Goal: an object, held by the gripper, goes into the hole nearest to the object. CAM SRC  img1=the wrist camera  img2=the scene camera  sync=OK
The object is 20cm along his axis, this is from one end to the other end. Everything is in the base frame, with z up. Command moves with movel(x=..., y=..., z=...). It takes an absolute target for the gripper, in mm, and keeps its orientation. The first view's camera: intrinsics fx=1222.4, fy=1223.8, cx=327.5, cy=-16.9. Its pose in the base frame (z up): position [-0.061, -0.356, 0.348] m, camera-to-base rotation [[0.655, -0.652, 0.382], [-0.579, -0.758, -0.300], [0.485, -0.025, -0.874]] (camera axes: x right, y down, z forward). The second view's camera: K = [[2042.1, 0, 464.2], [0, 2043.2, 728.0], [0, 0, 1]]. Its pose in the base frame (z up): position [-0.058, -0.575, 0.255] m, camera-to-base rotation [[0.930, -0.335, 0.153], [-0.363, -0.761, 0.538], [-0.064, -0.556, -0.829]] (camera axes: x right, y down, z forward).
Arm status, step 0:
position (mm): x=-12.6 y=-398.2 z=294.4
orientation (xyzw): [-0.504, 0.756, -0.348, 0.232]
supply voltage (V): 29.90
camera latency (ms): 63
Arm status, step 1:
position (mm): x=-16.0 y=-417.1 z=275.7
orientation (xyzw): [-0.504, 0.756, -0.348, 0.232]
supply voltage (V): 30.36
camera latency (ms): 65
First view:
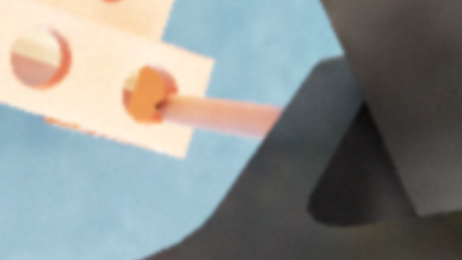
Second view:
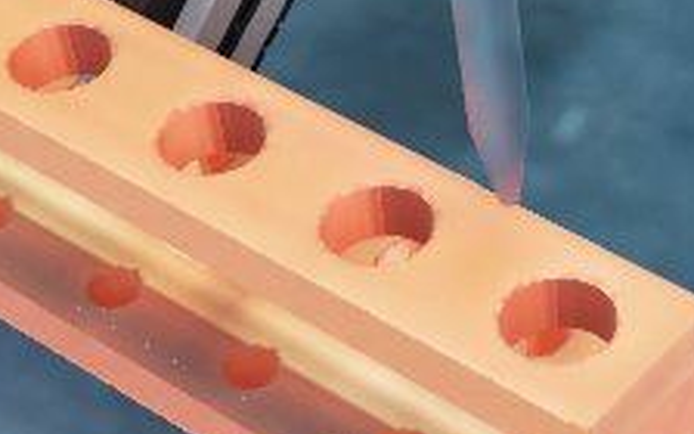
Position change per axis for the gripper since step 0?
x=-3.4 y=-18.9 z=-18.7
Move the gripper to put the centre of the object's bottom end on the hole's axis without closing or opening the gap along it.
movel(x=-11.9, y=-418.7, z=275.7)
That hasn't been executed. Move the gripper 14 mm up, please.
movel(x=-16.0, y=-417.1, z=289.7)
